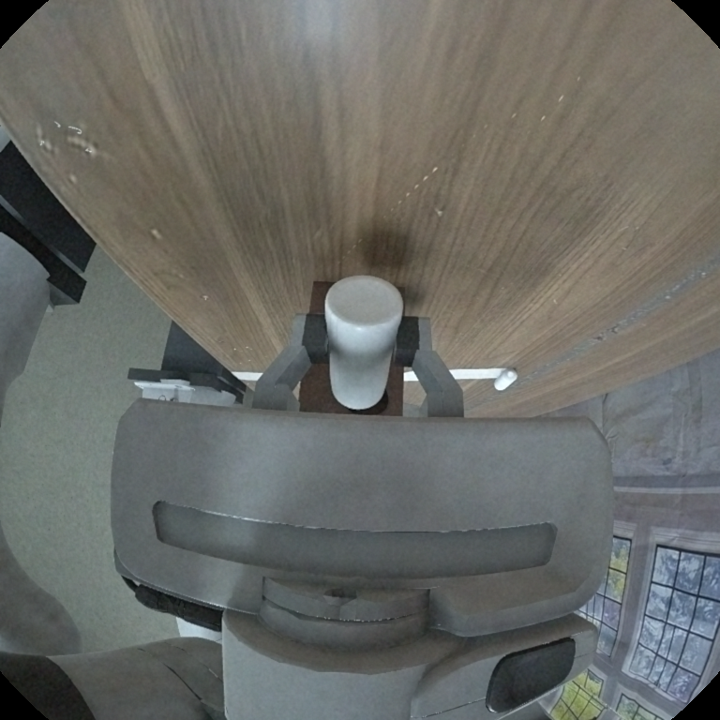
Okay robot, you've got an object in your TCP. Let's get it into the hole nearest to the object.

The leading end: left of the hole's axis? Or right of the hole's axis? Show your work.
Leading end at (358, 387), hole at (366, 394)
Gap along the axis ≈ 16.6 mm
Pushed straight in, it lands at (357, 393)
Its miss has a component of 9.2 px left
Scale that way ≈ 1.54 px/mm
Offset = 9.2 / 1.54 = 6.0 mm
So: Left
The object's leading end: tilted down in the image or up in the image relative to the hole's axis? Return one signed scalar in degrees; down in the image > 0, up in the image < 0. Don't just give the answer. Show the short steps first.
Leading end at (358, 387)
50 mm back along its center line: (361, 340)
If it were straight, that would be at (360, 363)
The difference has a component of 23.7 px up in the image
At about 2.05 px/mm, that's 23.7 / 2.05 = 11.6 mm
Its back end leans asin(11.6 / 50) = 13° that way, so its leading end points down in the image
So: 13
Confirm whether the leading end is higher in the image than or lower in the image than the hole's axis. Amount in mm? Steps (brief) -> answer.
Leading end at (358, 387), hole at (366, 394)
Gap along the axis ≈ 16.6 mm
Pushed straight in, it lands at (357, 393)
Its miss has a component of 0.8 px up in the image
Scale that way ≈ 1.51 px/mm
Offset = 0.8 / 1.51 = 0.5 mm
So: 0.5 mm higher
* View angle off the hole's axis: 12°
